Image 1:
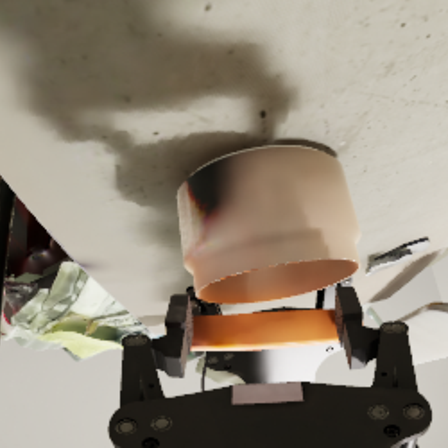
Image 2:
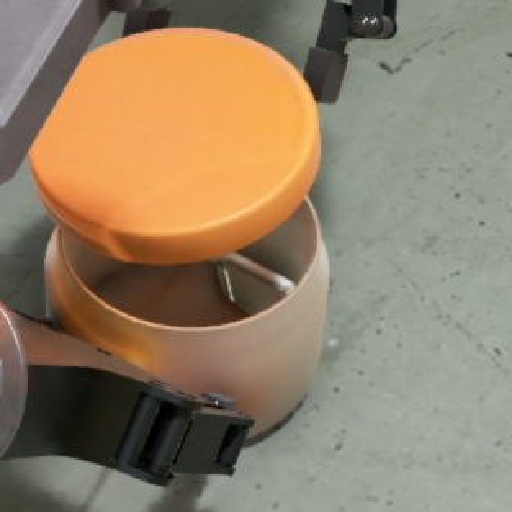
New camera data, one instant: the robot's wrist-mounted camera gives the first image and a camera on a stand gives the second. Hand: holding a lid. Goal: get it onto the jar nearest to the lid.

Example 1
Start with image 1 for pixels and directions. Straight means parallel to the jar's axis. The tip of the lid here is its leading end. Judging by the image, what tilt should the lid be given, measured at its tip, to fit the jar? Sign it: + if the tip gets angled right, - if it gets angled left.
-6°
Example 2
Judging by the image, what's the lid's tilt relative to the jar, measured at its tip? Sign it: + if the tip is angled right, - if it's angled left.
6°
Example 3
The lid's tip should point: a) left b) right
a
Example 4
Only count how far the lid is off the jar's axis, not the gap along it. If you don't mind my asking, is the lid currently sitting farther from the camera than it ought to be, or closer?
closer
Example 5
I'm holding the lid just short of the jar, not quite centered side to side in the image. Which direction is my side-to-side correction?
Rightward.
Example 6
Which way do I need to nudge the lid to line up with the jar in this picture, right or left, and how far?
Right, 10.3 mm
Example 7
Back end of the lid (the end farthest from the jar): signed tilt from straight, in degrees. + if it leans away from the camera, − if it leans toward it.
5°
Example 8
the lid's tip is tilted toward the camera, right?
yes
